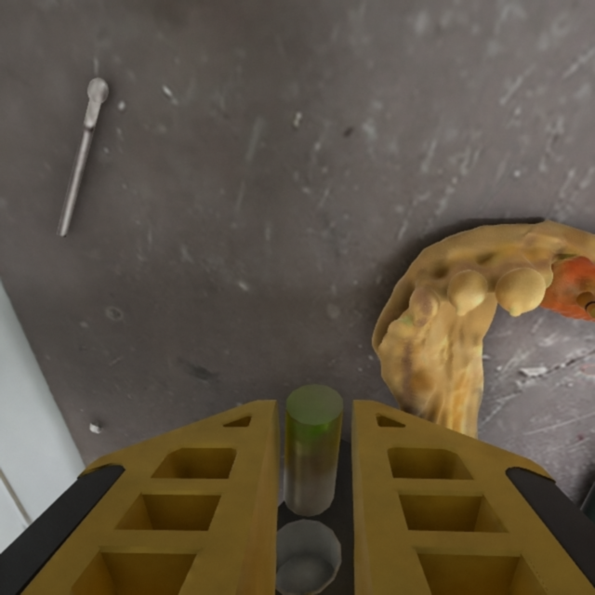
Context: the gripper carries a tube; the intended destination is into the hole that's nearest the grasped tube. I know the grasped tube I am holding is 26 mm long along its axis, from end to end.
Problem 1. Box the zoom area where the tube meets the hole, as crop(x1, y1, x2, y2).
crop(160, 285, 470, 595)
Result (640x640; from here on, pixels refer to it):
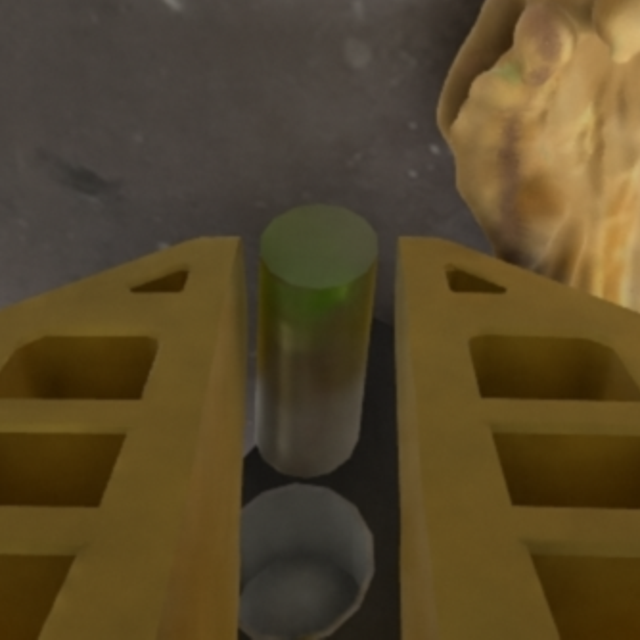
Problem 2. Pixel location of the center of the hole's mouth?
[293, 558]
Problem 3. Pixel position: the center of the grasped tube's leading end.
[306, 429]
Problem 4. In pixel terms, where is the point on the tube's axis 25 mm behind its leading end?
[316, 255]
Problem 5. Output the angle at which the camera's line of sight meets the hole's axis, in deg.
32°
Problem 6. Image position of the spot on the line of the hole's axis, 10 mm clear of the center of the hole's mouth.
[288, 498]
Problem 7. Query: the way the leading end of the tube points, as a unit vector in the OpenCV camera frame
[-0.03, 0.87, 0.49]
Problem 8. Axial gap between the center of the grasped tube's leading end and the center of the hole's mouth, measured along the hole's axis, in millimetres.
11.1 mm
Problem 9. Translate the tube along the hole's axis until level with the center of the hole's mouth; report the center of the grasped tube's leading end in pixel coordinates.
[311, 495]
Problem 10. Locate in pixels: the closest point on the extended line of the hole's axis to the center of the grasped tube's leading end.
[288, 491]
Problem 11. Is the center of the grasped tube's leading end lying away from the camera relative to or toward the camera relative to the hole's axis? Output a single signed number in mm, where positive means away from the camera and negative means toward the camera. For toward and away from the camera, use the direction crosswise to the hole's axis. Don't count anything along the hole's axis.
7.3
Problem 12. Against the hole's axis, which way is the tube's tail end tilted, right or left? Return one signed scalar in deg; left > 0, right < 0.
-5
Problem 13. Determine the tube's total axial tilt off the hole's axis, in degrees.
5°
